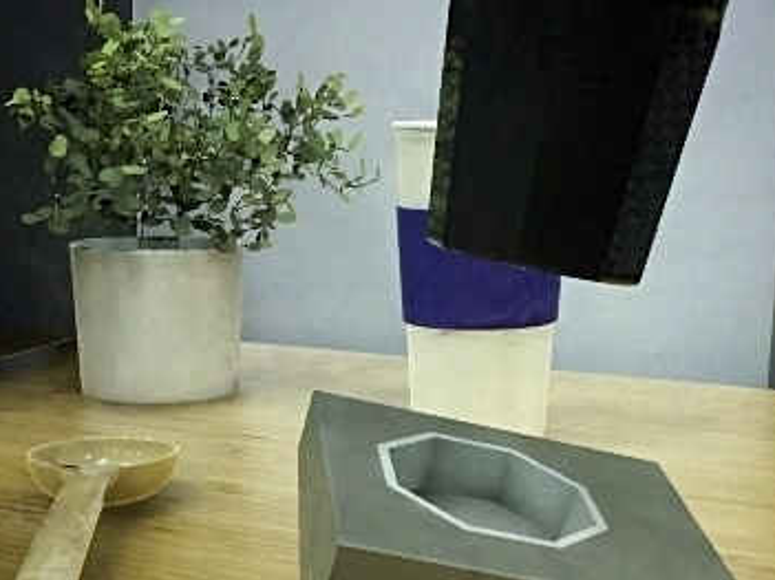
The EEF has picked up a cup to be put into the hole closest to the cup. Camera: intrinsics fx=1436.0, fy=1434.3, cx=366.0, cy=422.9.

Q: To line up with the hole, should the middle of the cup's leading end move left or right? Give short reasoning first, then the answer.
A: Leading end at [530, 264], hole at [490, 486]
Gap along the axis ≈ 58.6 mm
Pushed straight in, it lands at [463, 473]
Its miss has a component of 30.1 px left
Scale that way ≈ 3.83 px/mm
Offset = 30.1 / 3.83 = 7.9 mm
Final answer: Right
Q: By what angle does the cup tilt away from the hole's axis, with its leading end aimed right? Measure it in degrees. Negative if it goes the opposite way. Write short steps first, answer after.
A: Leading end at [530, 264]
50 mm back along its center line: [575, 61]
If it were straight, that would be at [593, 66]
The difference has a component of 18.7 px left
At about 4.2 px/mm, that's 18.7 / 4.2 = 4.5 mm
Its tail end leans asin(4.5 / 50) = 5° that way, so its leading end points right
Final answer: 5
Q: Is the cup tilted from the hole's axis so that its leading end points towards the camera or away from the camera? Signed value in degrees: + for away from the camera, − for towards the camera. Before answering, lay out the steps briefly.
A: If it were straight, the cup would be seen about 77° from end-on
It's seen about 87° from end-on
Its tail end leans 87 - 77 = 10° away from the camera, so its leading end points towards the camera
Final answer: -10
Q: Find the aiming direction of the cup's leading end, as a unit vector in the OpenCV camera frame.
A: [-0.20, 0.96, 0.18]
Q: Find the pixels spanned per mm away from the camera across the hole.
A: 1.4
